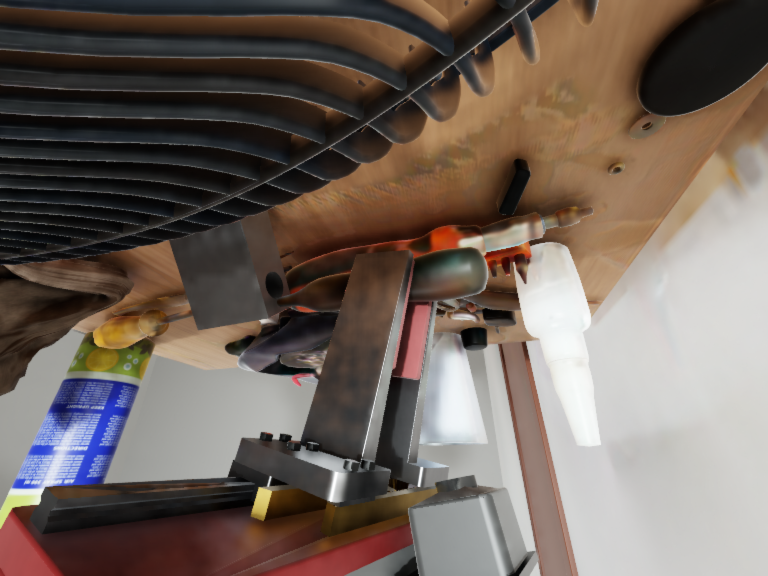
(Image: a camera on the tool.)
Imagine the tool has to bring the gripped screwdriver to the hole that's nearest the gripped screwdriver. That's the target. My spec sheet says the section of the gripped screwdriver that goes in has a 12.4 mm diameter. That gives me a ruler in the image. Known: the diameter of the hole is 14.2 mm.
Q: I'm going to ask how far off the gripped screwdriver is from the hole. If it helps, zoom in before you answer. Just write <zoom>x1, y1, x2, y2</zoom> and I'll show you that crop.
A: <zoom>230, 250, 350, 370</zoom>
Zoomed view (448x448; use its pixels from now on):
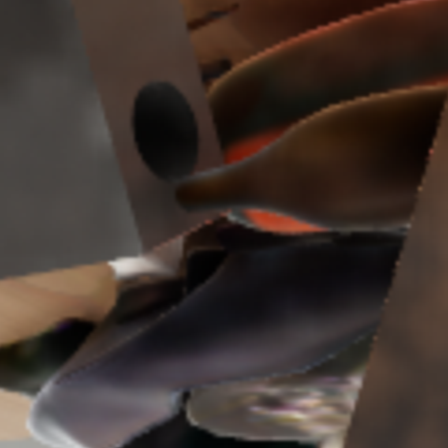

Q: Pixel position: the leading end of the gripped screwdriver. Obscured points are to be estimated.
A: [183, 195]

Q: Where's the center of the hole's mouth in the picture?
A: [166, 131]

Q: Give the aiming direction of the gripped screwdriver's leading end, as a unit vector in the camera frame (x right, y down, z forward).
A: [-0.86, 0.14, 0.48]

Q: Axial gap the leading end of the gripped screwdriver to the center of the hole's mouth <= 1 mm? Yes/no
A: yes

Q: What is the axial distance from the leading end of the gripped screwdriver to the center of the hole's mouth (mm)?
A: 0.2

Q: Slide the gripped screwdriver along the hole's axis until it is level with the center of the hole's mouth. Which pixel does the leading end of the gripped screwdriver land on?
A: [181, 195]

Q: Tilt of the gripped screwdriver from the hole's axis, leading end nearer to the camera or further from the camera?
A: further

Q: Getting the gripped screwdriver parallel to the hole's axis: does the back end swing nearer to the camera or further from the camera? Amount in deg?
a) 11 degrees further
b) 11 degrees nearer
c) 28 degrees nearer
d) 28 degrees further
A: a
